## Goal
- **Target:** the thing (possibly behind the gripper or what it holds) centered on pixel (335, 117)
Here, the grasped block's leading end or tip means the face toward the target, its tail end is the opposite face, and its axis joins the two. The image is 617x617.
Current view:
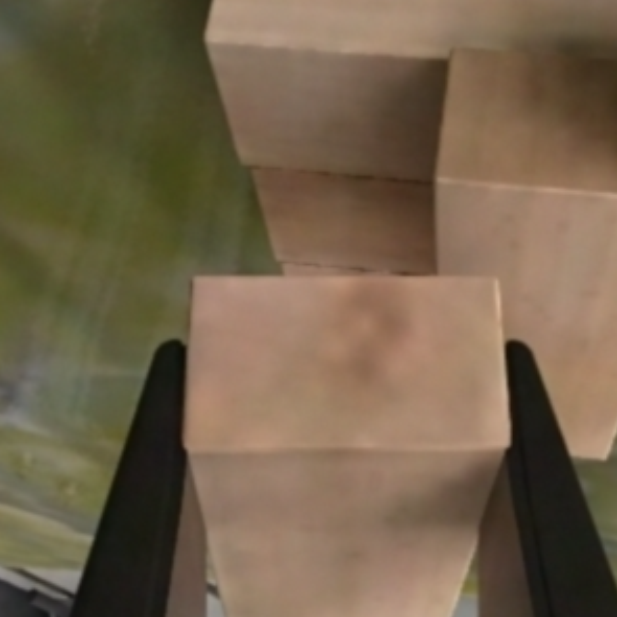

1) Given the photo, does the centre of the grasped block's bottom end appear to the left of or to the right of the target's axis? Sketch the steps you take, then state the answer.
Leading end at [338, 452], target at [335, 117]
Gap along the axis ≈ 32.8 mm
Pushed straight on, it lands at [379, 181]
Its miss has a component of 53.8 px right
Scale that way ≈ 9.06 px/mm
Offset = 53.8 / 9.06 = 5.9 mm
Final answer: right

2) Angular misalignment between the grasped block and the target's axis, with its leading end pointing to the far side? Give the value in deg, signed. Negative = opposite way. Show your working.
Leading end at [338, 452]
10 mm back along its center line: [339, 545]
If it were straight, that would be at [324, 547]
The difference has a component of 2.1 px to the near side
At about 2.28 px/mm, that's 2.1 / 2.28 = 0.9 mm
Its tail end leans asin(0.9 / 10) = 5° that way, so its leading end points to the far side
Final answer: 5

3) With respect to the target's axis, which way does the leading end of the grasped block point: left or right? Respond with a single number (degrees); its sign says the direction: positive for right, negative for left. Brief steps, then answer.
Leading end at [338, 452]
10 mm back along its center line: [339, 545]
If it were straight, that would be at [324, 547]
The difference has a component of 14.5 px right
At about 9.92 px/mm, that's 14.5 / 9.92 = 1.5 mm
Its tail end leans asin(1.5 / 10) = 9° that way, so its leading end points left
Final answer: -9

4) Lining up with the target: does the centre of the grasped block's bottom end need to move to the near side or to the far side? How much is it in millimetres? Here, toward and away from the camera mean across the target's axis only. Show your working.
Leading end at [338, 452], target at [335, 117]
Gap along the axis ≈ 32.8 mm
Pushed straight on, it lands at [379, 181]
Its miss has a component of 56.1 px to the far side
Scale that way ≈ 4.67 px/mm
Offset = 56.1 / 4.67 = 12.0 mm
Final answer: 12.0 mm to the near side

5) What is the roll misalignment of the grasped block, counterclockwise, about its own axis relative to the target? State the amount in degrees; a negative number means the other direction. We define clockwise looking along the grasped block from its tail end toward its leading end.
-4

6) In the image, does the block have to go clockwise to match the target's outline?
No.
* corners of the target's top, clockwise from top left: [199, 36], [454, 58], [451, 186], [235, 166]
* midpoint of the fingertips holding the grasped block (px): [351, 382]
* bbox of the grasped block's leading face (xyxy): [190, 273, 498, 561]
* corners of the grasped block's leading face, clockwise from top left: [190, 273], [498, 273], [426, 559], [242, 561]
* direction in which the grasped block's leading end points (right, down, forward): [-0.03, -0.88, 0.48]
